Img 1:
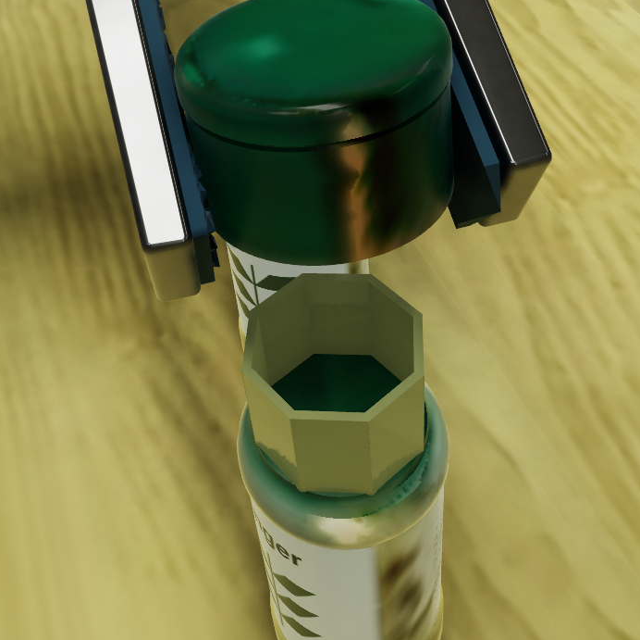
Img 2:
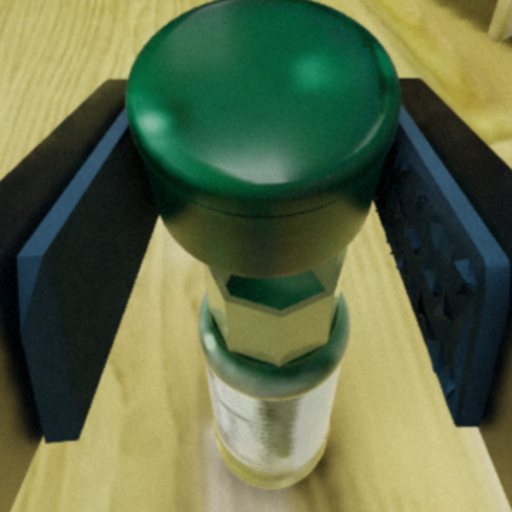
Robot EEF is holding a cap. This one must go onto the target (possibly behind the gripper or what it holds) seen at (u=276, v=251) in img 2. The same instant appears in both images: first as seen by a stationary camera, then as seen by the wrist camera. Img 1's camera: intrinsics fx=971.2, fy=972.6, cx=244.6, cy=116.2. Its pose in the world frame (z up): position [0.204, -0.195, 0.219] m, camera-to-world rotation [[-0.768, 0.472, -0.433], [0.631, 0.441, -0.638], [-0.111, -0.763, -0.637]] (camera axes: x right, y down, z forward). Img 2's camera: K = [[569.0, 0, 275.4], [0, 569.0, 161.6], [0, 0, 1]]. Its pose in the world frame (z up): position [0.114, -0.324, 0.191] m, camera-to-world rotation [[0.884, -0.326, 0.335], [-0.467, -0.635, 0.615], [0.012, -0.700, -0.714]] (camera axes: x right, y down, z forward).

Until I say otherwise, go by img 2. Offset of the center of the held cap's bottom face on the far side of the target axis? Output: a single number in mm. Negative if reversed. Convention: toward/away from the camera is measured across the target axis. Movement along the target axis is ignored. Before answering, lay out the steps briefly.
Img 2: leading end at (264, 178), target at (276, 251)
Img 1: leading end at (326, 186), target at (332, 342)
Let g be the gap along the axis, d the offset away from img 2's camera, and s the offset to the right in img 2
s ≈ -2.2 mm
In img 2 it looks 11.3 mm out along the axis: 0.58 g + 0.81 d + 0.01 s = 11.3
In img 1 it looks 20.9 mm out along the axis: 0.6 g - 0.78 d - 0.16 s = 20.9
Solving: g = 27.1 mm, d = -5.5 mm
Answer: -5.5

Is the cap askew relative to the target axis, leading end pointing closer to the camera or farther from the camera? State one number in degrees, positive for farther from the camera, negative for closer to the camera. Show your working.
If it were straight, the cap would be seen about 43° from end-on
It's seen about 34° from end-on
Its top leans 43 - 34 = 9° closer to the camera, so its leading end points farther from the camera
Answer: 9
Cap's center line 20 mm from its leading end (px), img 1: (311, 59)
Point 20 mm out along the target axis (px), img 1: (324, 253)
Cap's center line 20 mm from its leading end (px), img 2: (263, 93)
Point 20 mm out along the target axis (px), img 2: (277, 183)
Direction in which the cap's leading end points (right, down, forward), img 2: [-0.01, 0.58, 0.81]
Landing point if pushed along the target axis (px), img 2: (264, 274)
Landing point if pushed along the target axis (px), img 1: (336, 311)
